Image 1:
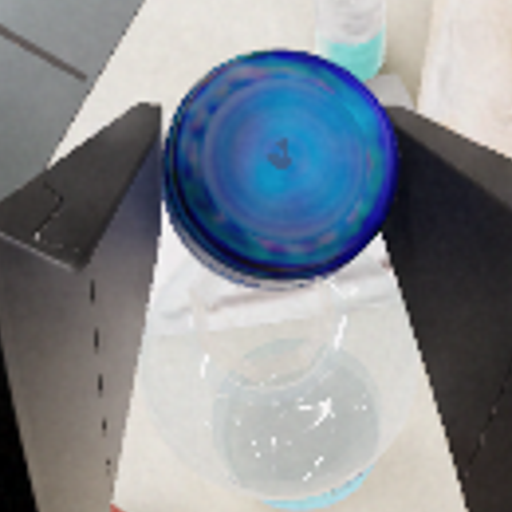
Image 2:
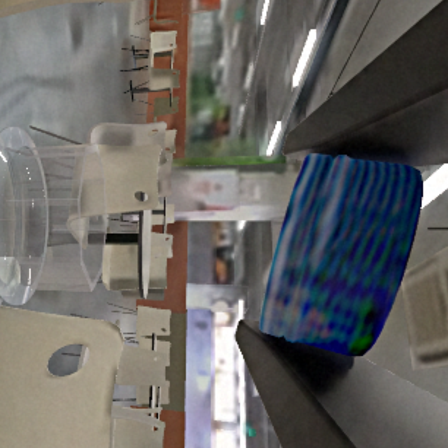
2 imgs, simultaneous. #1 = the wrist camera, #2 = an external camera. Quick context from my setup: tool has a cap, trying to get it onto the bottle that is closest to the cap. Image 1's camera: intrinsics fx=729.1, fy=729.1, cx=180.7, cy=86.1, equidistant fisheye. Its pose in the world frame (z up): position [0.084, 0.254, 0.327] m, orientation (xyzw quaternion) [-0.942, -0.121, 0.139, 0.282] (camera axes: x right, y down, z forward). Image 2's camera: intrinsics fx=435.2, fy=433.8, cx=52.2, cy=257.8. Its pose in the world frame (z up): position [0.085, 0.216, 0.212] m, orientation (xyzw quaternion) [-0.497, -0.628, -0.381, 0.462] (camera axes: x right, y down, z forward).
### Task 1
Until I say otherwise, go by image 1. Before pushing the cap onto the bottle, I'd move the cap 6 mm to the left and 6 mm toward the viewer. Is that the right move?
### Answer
No. Swing the cap's back end 8° to the left and 17° away from the viewer, pivoting on its leading end. Then make that move, and push it straight on.
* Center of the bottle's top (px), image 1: [260, 297]
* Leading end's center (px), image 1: [270, 182]
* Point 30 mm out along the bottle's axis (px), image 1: [240, 235]
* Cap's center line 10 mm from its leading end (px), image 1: [280, 167]
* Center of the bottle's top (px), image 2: [94, 217]
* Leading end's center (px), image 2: [283, 244]
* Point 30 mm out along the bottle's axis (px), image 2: [274, 215]
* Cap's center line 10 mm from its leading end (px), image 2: [349, 257]
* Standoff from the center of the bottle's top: 33 mm
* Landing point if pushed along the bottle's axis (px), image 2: [101, 243]
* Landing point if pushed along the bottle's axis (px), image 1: [285, 261]
